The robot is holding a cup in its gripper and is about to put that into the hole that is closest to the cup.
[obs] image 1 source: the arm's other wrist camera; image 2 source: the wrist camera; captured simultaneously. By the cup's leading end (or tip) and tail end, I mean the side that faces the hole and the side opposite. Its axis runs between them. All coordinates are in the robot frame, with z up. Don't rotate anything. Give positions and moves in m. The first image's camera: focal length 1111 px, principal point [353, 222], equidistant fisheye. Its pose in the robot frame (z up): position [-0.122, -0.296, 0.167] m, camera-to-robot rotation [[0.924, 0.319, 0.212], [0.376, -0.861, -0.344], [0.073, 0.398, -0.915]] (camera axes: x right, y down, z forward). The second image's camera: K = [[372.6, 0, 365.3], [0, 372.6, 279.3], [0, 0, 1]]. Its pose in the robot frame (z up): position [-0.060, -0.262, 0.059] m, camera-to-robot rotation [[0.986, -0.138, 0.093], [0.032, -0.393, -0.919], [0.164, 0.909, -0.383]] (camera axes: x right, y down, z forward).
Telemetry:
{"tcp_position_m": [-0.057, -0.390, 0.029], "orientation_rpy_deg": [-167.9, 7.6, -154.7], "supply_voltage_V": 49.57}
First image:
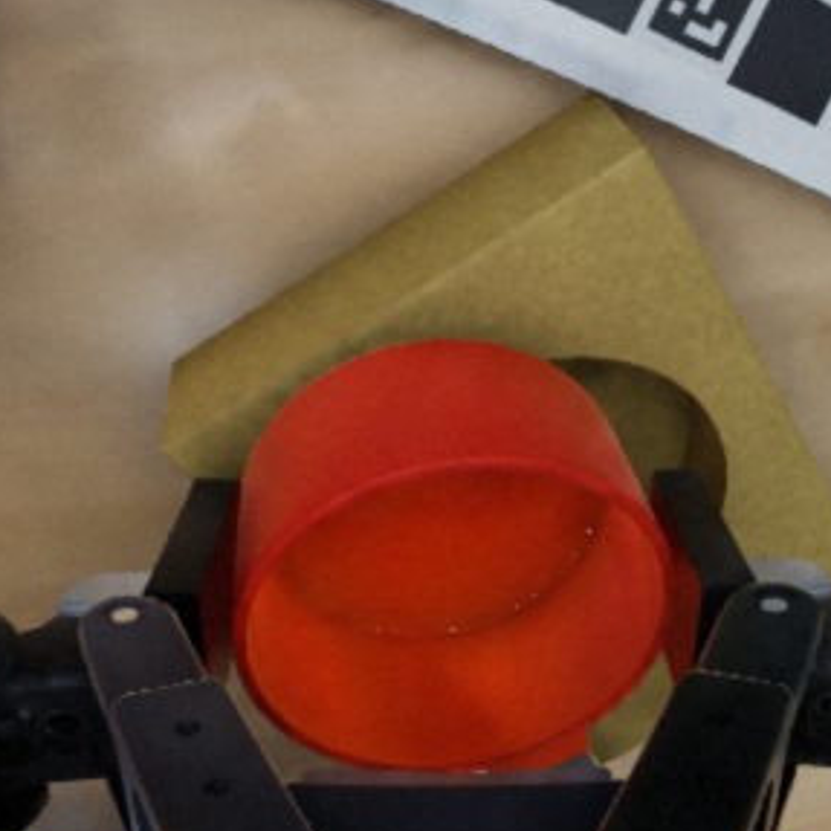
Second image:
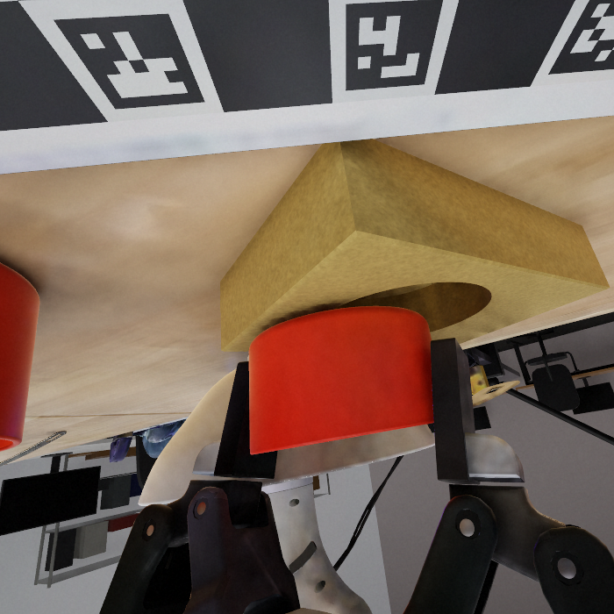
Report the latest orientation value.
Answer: [-167.9, 7.6, -154.7]
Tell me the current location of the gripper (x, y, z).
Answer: [-0.057, -0.390, 0.029]
